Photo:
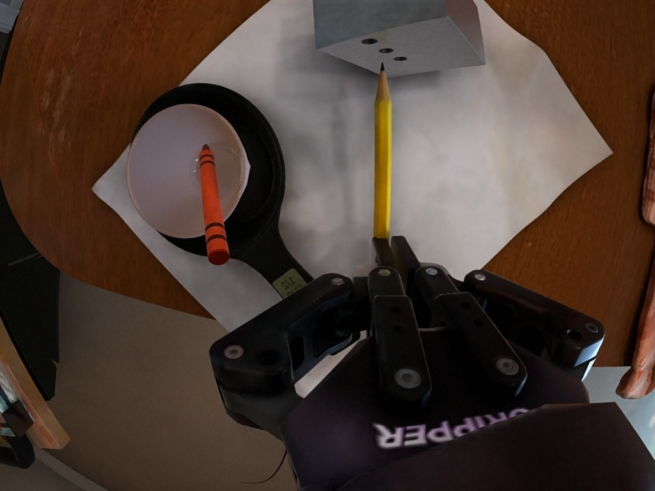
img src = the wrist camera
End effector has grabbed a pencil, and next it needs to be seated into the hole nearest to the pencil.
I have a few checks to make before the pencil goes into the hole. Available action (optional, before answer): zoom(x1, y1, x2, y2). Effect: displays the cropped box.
zoom(330, 30, 430, 130)
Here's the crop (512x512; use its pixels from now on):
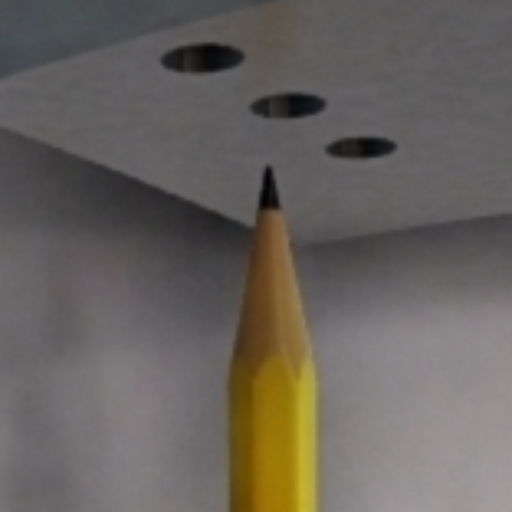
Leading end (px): (268, 164)
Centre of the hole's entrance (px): (288, 106)
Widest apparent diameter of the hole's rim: 78 px
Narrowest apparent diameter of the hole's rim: 25 px
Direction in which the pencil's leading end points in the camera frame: [-0.02, -0.94, -0.35]
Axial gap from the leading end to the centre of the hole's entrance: 5 mm
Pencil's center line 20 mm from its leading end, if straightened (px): (285, 377)
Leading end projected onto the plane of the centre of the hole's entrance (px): (264, 118)

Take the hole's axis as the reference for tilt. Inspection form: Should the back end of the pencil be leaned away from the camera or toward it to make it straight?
The back end should be leaned 7° toward the camera.

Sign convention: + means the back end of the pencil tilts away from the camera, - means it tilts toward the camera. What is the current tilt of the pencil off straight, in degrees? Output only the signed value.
+7

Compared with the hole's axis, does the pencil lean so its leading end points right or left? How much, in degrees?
4 degrees right

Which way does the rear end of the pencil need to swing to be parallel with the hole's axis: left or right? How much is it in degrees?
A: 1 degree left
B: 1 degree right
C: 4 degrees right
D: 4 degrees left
C

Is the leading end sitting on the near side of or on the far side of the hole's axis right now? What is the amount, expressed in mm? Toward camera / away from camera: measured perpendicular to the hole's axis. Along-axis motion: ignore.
3 mm to the far side

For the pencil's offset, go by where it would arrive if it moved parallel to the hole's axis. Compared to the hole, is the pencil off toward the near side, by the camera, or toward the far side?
Toward the far side, 3 mm.

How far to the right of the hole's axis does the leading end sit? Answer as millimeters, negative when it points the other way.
-2

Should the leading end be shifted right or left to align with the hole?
Right
